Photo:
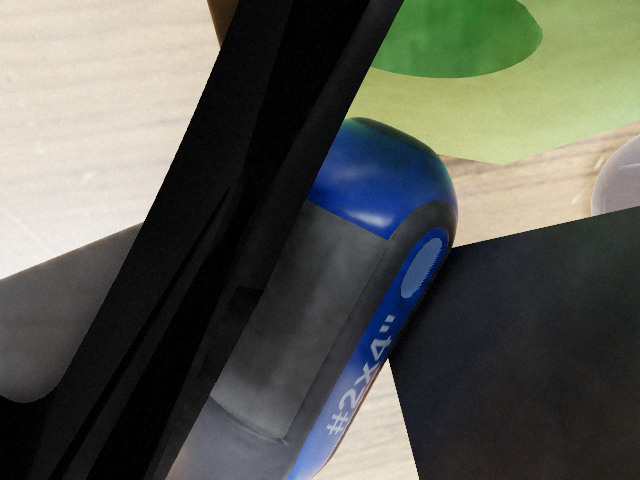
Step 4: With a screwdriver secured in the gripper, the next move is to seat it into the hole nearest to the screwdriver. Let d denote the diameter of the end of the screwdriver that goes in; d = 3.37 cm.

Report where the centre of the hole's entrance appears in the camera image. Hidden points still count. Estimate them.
(426, 39)
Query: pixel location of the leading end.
(401, 132)
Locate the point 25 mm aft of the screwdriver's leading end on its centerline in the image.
(335, 257)
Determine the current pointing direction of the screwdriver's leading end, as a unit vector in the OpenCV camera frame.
[0.45, -0.88, -0.18]
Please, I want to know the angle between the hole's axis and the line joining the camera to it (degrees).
66
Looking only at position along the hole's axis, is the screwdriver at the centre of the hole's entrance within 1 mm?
no
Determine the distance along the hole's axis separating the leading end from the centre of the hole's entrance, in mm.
15.6
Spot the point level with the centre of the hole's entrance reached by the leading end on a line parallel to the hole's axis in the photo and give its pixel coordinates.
(415, 43)
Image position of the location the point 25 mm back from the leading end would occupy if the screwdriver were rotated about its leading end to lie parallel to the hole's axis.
(379, 274)
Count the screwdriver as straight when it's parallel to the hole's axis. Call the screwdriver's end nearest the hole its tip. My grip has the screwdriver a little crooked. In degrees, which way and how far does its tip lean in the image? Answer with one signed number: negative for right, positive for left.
-19°
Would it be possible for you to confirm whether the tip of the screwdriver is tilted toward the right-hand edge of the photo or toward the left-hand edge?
It is tilted toward the right-hand edge.
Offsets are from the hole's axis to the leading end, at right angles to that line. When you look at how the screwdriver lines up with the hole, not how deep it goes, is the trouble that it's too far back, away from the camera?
Yes
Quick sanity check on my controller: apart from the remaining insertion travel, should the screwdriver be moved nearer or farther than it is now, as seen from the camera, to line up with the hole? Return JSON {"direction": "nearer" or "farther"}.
{"direction": "nearer"}
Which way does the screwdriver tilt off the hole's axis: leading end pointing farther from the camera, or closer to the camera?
closer
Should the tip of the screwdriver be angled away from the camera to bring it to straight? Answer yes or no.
yes
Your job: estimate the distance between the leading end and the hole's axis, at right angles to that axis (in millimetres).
2.6
